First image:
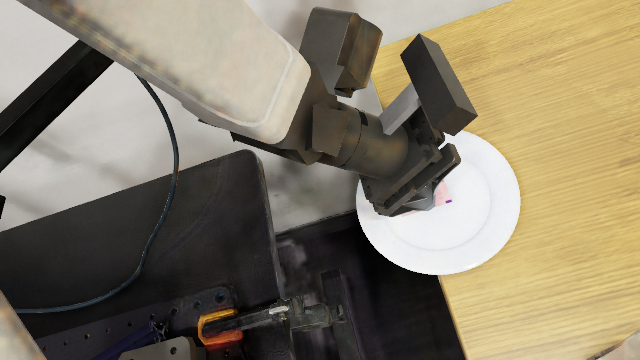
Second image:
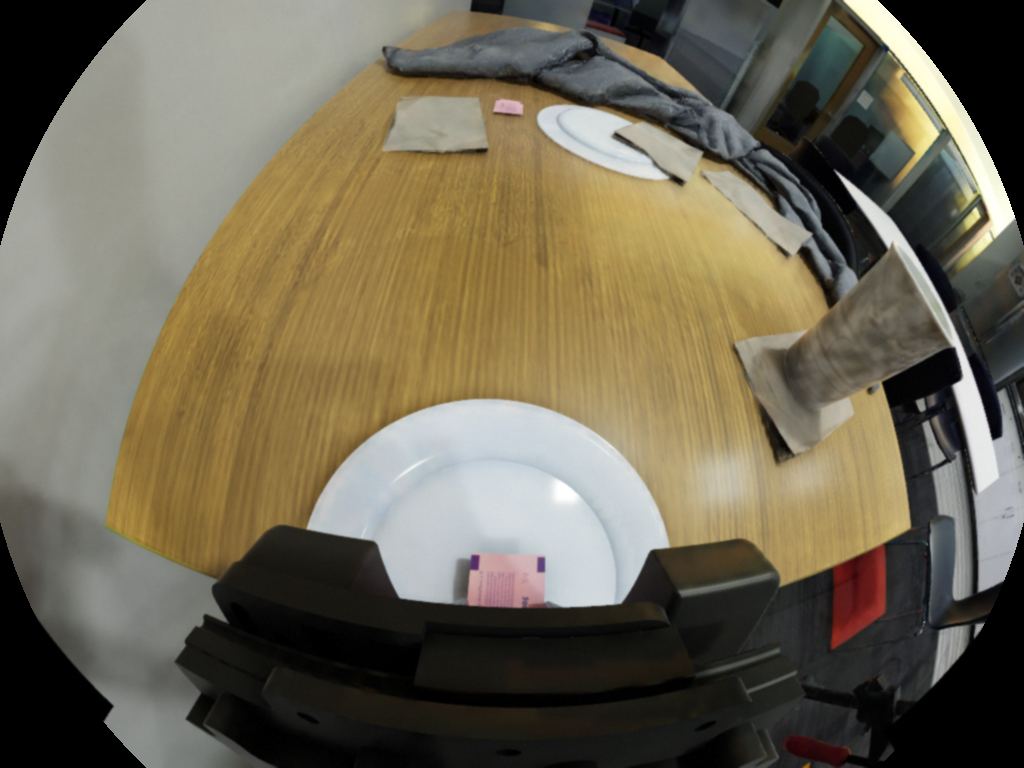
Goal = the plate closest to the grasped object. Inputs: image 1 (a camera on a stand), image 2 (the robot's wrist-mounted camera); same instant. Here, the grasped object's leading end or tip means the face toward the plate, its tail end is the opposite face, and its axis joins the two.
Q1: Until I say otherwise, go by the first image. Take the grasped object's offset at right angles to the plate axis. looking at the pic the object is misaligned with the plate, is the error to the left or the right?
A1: to the left

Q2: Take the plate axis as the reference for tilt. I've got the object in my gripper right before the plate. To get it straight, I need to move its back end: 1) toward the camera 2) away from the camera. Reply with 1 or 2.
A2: 1

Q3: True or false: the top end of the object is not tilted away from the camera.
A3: False

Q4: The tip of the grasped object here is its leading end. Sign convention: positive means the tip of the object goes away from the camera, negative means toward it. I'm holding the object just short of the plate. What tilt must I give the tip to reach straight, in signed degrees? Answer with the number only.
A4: 8

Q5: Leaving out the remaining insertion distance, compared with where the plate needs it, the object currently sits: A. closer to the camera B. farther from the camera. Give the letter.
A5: A
